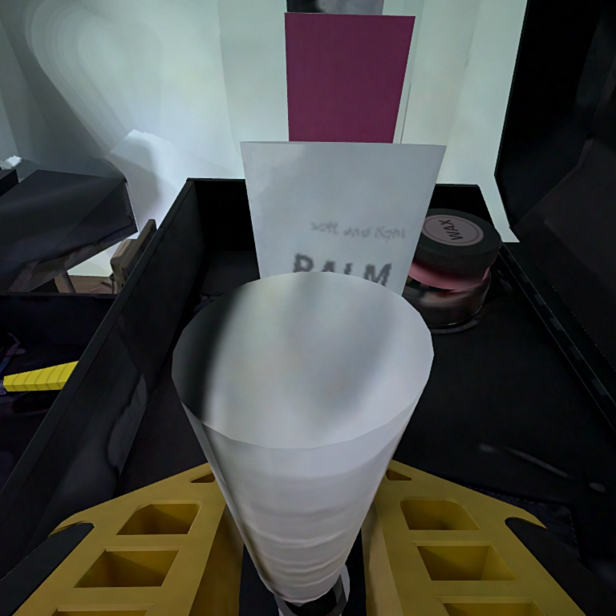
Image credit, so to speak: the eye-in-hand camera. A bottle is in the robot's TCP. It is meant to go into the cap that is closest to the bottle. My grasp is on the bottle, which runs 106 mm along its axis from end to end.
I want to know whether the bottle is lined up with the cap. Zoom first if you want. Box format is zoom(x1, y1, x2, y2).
zoom(180, 416, 380, 616)
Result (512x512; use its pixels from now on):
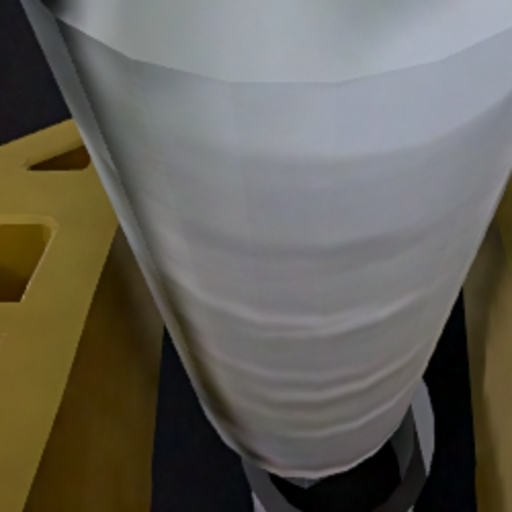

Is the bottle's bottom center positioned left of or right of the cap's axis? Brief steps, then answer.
Bottom at [303, 399], cap at [336, 425]
Gap along the axis ≈ 3.0 mm
Pushed straight in, it lands at [303, 407]
Its miss has a component of 33.3 px left
Scale that way ≈ 8.26 px/mm
Offset = 33.3 / 8.26 = 4.0 mm
=> Left

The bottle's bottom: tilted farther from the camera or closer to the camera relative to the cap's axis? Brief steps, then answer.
If it were straight, the bottle would be seen about 17° from end-on
It's seen about 13° from end-on
Its top leans 17 - 13 = 4° closer to the camera, so its bottom points farther from the camera
=> Farther

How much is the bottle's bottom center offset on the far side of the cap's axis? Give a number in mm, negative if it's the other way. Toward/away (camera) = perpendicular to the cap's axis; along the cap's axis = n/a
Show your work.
Bottom at [303, 399], cap at [336, 425]
Gap along the axis ≈ 3.0 mm
Pushed straight in, it lands at [303, 407]
Its miss has a component of 15.8 px farther from the camera
Scale that way ≈ 9.59 px/mm
Offset = 15.8 / 9.59 = 1.6 mm
=> 1.6
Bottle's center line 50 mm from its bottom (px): [308, 241]
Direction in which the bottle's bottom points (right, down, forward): [-0.02, 0.72, 0.69]
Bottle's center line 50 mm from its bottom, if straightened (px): [306, 204]
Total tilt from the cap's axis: 4 degrees
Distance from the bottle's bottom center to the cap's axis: 4.4 mm
